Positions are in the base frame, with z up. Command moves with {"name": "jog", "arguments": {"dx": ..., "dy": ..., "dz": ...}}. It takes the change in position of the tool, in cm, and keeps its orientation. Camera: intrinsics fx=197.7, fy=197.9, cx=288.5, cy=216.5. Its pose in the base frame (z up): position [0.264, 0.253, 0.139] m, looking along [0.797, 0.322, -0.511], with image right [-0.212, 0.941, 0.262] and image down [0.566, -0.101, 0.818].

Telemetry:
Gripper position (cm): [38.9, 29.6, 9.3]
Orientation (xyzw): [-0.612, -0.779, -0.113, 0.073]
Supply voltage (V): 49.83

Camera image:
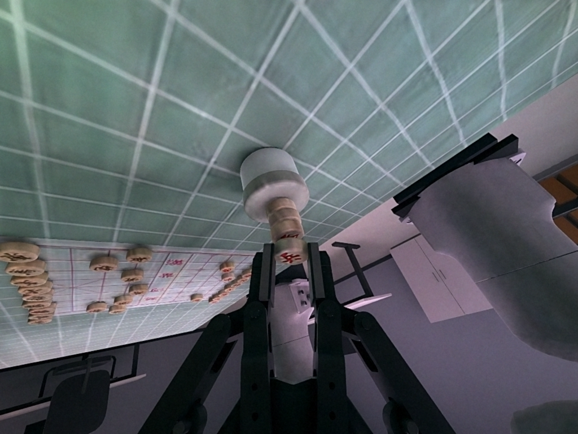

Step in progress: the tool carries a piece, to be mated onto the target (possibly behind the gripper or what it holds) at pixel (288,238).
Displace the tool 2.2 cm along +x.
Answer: {"name": "jog", "arguments": {"dx": 2.2, "dy": 0.0, "dz": 0.0}}
